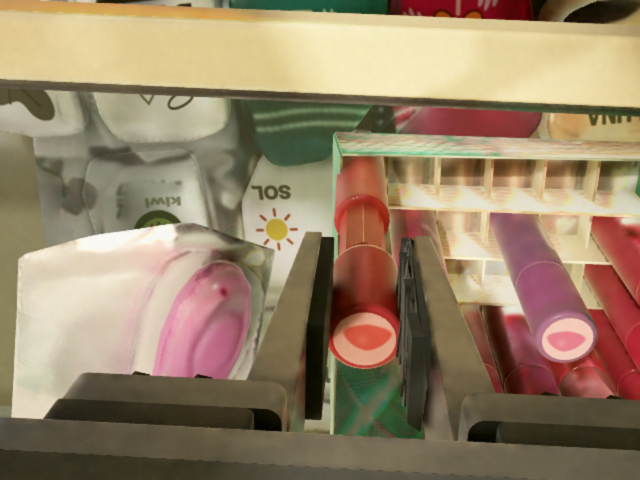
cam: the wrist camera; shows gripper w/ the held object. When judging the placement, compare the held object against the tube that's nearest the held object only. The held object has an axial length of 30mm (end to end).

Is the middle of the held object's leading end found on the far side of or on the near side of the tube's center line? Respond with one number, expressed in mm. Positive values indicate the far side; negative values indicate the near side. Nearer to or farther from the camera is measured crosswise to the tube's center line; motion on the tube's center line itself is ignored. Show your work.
Leading end at [364, 273], tube at [362, 263]
Gap along the axis ≈ 9.5 mm
Pushed straight on, it lands at [364, 256]
Its miss has a component of 7.3 px to the near side
Scale that way ≈ 3.27 px/mm
Offset = 7.3 / 3.27 = 2.2 mm
So: -2.2
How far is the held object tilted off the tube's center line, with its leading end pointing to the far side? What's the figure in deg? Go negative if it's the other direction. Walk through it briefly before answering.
Leading end at [364, 273]
30 mm back along its center line: [364, 338]
If it were straight, that would be at [366, 340]
The difference has a component of 1.2 px to the near side
At about 3.79 px/mm, that's 1.2 / 3.79 = 0.3 mm
Its tail end leans asin(0.3 / 30) = 1° that way, so its leading end points to the far side
So: 1
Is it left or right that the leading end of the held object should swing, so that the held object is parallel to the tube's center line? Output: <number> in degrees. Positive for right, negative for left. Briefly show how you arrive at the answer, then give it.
Leading end at [364, 273]
30 mm back along its center line: [364, 338]
If it were straight, that would be at [366, 340]
The difference has a component of 1.9 px left
At about 4.56 px/mm, that's 1.9 / 4.56 = 0.4 mm
Its tail end leans asin(0.4 / 30) = 1° that way, so its leading end points right
So: -1
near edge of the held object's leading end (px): [364, 243]
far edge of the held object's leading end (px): [365, 301]
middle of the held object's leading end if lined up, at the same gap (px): [363, 280]
